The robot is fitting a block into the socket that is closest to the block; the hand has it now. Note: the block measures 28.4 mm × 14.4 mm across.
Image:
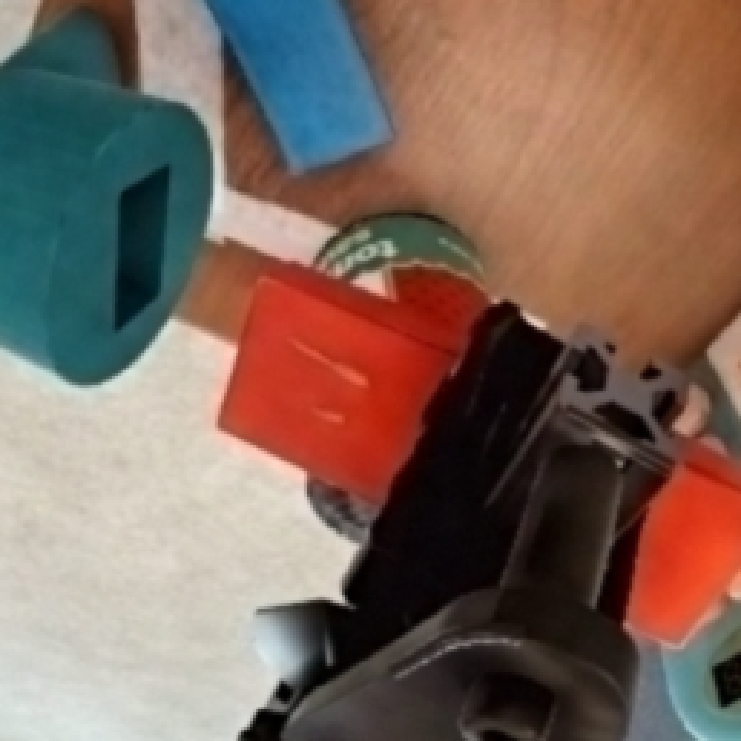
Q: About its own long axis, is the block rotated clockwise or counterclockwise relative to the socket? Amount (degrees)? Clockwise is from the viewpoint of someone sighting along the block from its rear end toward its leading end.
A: clockwise, 17°
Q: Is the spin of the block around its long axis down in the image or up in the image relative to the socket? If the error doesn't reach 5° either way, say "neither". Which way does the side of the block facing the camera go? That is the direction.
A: up
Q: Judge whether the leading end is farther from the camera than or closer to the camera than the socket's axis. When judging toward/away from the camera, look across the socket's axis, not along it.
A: closer
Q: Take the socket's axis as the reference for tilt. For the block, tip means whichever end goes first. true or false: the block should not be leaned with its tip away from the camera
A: true
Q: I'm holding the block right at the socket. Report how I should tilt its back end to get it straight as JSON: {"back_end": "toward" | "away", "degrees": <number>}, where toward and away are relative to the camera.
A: {"back_end": "away", "degrees": 2}
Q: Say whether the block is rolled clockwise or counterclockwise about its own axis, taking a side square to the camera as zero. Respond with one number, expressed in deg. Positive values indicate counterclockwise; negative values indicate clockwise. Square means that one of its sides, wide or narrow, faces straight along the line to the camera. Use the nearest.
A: 22
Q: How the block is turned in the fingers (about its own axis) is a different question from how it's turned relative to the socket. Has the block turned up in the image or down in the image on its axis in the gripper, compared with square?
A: up
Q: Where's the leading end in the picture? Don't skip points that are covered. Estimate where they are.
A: (252, 343)
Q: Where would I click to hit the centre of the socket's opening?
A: (141, 249)
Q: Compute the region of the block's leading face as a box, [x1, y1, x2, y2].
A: [212, 258, 291, 428]
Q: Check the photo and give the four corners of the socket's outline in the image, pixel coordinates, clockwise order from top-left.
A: (119, 192), (171, 162), (159, 295), (114, 334)
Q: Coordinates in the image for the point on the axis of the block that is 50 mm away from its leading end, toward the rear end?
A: (529, 468)
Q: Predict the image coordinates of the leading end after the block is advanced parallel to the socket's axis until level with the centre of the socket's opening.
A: (111, 283)
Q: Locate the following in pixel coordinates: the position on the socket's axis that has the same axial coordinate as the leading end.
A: (279, 303)
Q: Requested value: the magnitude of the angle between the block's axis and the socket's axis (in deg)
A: 2°
